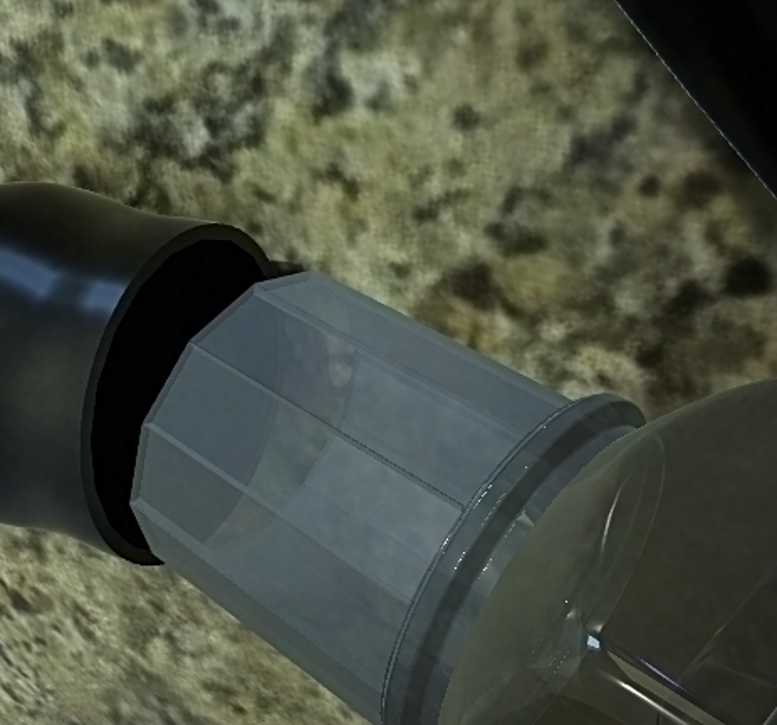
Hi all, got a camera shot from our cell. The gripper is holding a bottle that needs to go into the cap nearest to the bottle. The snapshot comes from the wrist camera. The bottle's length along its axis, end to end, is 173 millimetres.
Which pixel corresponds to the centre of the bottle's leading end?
(255, 421)

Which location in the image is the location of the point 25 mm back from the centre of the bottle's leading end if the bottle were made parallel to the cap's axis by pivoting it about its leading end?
(439, 472)

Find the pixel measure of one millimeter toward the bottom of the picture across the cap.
7.5

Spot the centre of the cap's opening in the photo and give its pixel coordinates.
(195, 396)

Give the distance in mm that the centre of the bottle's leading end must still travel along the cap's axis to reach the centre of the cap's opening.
11.8 mm

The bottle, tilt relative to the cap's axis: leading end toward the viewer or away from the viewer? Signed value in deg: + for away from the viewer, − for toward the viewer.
5

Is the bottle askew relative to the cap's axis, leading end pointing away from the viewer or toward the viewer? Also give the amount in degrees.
5 degrees away

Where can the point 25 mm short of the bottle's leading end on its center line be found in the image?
(412, 521)

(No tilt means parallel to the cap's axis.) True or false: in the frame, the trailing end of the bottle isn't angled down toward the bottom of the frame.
False

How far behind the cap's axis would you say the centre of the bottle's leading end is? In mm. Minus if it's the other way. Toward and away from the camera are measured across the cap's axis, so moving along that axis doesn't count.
-3.7

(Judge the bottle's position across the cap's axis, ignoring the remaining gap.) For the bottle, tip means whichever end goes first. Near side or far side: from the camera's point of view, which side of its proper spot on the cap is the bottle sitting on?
Near side

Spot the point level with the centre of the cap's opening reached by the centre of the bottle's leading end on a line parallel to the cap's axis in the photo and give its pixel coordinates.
(178, 400)

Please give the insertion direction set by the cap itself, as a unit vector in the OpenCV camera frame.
[-0.85, -0.21, 0.49]

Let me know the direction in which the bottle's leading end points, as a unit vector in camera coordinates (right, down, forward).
[-0.72, -0.42, 0.55]
